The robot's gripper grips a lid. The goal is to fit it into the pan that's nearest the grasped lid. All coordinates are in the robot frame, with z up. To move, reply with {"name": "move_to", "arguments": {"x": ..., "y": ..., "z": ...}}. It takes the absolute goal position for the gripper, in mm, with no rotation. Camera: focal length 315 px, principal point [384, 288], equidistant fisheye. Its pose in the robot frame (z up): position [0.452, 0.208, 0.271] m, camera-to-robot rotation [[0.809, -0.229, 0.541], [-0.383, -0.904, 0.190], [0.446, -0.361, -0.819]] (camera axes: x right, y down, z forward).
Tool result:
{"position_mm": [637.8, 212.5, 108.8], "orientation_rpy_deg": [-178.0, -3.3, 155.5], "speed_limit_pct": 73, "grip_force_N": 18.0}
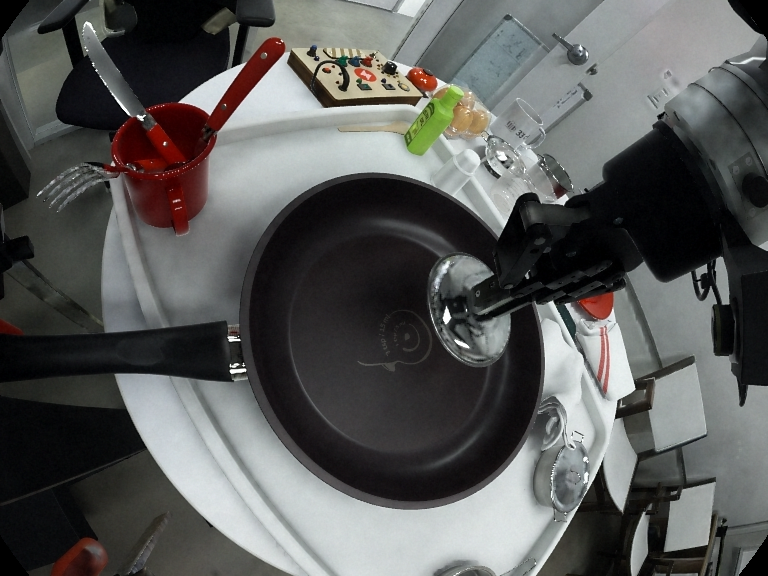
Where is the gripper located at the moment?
[637.8, 212.5, 108.8]
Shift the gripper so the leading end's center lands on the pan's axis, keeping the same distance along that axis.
{"name": "move_to", "arguments": {"x": 623.8, "y": 215.9, "z": 108.8}}
